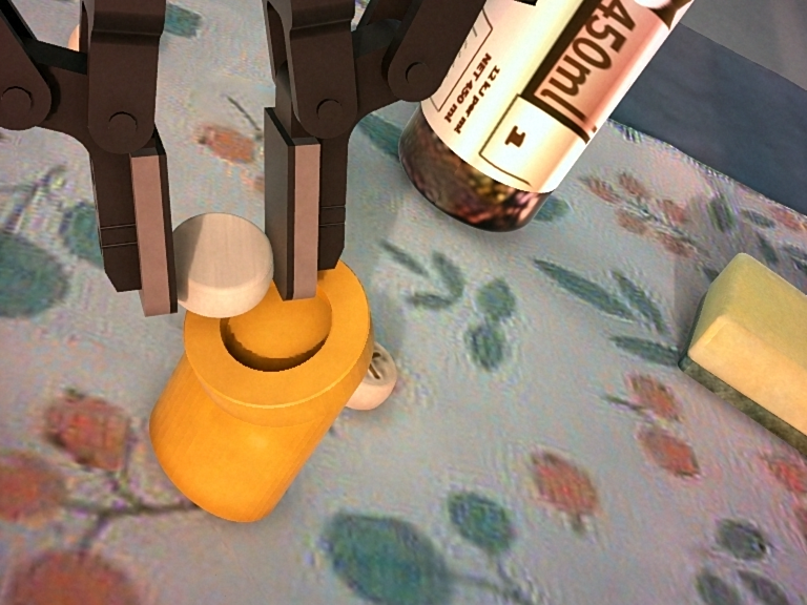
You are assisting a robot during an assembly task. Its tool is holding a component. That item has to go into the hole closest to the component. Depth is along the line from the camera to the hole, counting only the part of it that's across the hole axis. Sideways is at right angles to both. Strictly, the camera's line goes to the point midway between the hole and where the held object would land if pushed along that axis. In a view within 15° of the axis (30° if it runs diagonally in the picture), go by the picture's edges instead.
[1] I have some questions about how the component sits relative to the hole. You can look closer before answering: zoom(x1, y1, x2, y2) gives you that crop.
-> zoom(40, 210, 370, 540)
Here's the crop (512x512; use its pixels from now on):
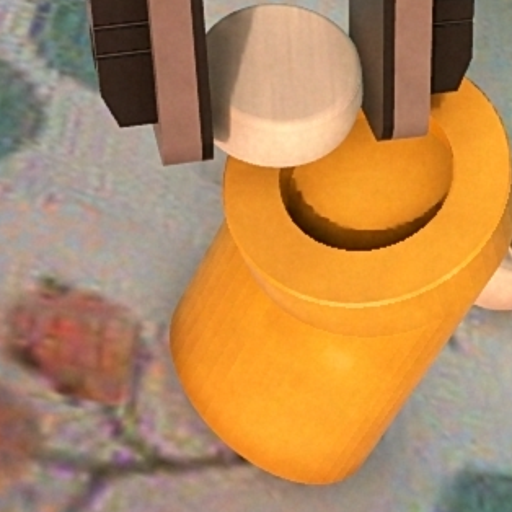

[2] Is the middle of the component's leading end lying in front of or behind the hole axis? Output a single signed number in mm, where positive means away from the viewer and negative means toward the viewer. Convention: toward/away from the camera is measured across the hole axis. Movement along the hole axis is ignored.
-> 12.4

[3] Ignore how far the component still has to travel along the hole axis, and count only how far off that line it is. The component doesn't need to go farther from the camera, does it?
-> No, it doesn't.

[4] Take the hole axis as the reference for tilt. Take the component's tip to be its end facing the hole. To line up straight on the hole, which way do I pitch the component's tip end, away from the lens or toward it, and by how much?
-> Away from the lens, 2.3°

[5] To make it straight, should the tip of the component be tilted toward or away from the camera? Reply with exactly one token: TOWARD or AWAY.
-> AWAY

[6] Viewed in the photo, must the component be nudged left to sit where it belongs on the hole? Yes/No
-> No

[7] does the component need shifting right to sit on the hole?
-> yes

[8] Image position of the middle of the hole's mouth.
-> [366, 171]

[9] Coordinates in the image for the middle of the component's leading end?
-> [275, 106]

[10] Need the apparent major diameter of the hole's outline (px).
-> 177

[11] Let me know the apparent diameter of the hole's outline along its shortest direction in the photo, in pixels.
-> 152

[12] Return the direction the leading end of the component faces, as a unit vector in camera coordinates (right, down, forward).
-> [-0.18, 0.60, 0.78]

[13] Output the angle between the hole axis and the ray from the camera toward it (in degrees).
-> 30.2

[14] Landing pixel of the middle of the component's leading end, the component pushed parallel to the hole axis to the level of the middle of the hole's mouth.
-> [284, 125]

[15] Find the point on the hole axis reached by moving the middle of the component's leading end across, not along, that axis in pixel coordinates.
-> [359, 152]
